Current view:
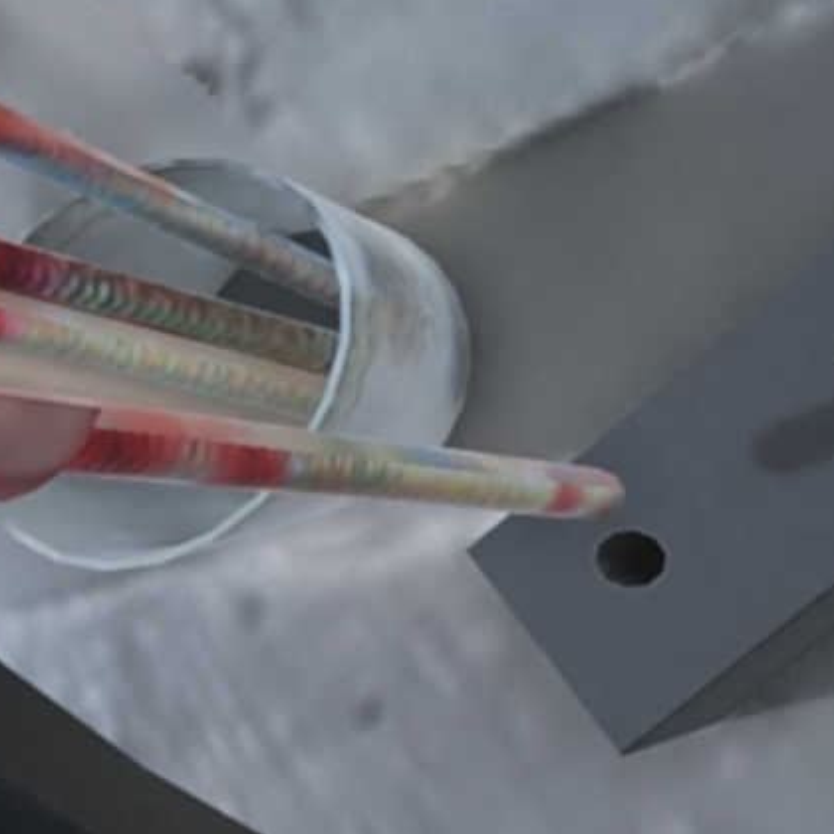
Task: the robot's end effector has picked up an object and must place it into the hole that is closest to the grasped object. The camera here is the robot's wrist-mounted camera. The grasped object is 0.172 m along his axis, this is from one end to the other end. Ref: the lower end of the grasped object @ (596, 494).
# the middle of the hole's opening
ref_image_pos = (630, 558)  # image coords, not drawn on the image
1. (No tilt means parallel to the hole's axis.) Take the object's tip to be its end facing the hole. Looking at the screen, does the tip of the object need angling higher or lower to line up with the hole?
Higher
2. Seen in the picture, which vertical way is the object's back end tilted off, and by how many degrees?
Up, 1.7°
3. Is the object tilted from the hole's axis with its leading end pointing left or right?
Right
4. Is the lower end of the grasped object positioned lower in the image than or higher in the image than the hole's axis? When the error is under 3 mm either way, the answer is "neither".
Higher
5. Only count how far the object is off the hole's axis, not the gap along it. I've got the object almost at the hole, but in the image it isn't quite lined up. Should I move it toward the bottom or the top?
bottom
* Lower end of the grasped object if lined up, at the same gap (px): (591, 560)
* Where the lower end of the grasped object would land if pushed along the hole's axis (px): (635, 496)
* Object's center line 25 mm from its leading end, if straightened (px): (515, 490)
